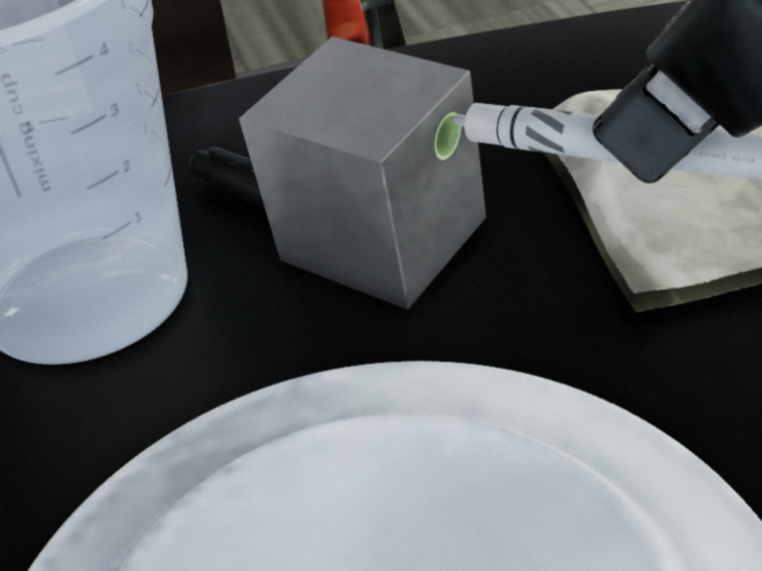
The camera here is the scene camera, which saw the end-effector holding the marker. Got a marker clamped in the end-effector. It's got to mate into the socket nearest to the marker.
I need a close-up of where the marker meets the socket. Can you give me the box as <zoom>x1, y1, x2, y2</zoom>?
<zoom>400, 30, 600, 230</zoom>
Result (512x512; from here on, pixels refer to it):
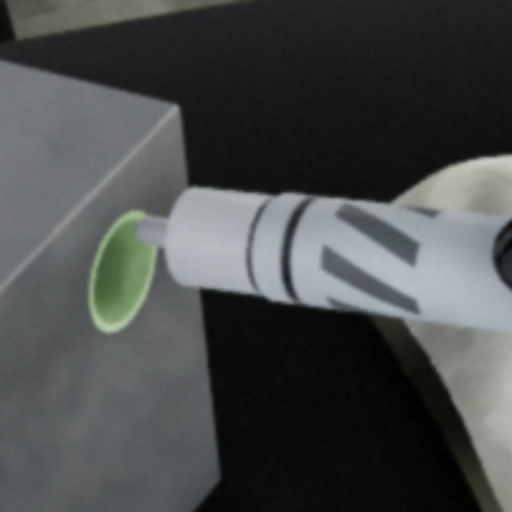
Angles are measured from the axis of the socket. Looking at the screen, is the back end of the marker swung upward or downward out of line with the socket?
upward
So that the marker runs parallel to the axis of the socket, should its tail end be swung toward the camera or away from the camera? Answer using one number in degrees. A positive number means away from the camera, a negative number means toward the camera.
4
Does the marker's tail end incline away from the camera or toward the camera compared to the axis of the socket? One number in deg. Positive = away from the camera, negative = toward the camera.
-4
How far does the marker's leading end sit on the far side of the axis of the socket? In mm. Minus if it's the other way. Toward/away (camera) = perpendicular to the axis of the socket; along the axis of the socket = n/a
-3.6
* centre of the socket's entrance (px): (123, 271)
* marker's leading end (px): (136, 229)
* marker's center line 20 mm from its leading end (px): (290, 248)
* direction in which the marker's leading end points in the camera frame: [-0.81, -0.19, 0.56]
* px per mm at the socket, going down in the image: 8.8
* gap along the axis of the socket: 2.1 mm
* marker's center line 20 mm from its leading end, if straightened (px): (290, 272)
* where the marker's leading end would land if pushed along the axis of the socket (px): (120, 225)
